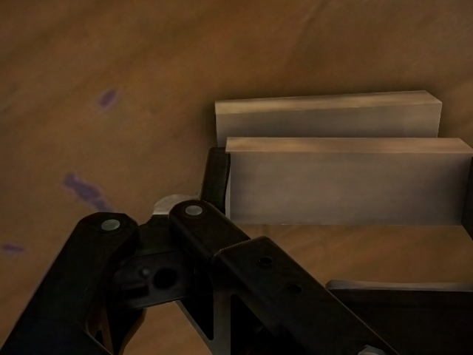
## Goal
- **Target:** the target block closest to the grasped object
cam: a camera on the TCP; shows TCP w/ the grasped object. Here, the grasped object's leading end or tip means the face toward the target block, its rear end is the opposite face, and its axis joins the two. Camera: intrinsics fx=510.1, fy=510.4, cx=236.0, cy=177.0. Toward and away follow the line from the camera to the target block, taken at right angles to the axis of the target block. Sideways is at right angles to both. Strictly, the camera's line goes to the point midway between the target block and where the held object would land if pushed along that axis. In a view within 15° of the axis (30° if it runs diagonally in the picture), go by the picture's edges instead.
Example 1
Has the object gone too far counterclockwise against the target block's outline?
No

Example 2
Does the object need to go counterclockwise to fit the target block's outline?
Yes

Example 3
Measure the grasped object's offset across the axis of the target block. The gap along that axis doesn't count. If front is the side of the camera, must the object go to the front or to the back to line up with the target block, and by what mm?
To the front, 9 mm.

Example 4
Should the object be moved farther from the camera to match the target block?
No

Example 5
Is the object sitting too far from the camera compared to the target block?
Yes

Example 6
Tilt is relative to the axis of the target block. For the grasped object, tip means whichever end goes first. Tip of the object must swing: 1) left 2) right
1

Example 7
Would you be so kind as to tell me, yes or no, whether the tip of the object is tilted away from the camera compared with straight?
Yes

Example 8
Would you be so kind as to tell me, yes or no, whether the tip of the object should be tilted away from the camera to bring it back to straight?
No

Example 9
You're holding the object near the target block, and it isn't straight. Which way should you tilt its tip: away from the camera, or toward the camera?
toward
